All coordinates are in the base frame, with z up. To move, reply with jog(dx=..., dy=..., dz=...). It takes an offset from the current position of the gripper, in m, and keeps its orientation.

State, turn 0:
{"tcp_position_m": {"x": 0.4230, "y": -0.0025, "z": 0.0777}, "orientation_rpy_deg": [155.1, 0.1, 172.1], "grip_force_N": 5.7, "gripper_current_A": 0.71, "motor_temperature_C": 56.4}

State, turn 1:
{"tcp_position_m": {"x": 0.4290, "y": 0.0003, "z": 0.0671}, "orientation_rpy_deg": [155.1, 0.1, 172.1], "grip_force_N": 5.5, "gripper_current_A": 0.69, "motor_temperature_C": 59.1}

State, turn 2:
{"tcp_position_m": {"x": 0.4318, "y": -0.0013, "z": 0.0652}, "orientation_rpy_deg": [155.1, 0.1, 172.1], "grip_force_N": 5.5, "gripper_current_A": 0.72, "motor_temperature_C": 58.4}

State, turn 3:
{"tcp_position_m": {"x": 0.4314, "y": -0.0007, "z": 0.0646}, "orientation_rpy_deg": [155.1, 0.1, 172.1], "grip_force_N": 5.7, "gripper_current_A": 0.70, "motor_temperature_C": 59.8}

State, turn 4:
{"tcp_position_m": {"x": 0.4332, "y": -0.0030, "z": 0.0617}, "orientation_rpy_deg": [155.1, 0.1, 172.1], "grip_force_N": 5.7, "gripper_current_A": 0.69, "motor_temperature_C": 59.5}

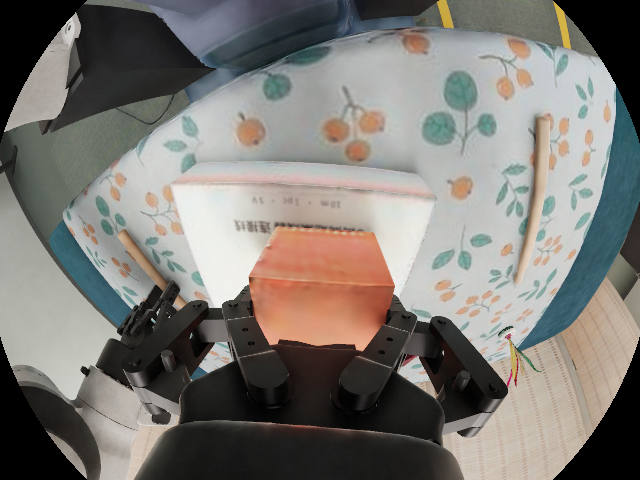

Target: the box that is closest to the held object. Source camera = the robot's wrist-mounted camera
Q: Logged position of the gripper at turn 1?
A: {"x": 0.4290, "y": 0.0003, "z": 0.0671}
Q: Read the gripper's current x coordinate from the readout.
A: 0.4332 m
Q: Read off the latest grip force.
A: 5.7 N
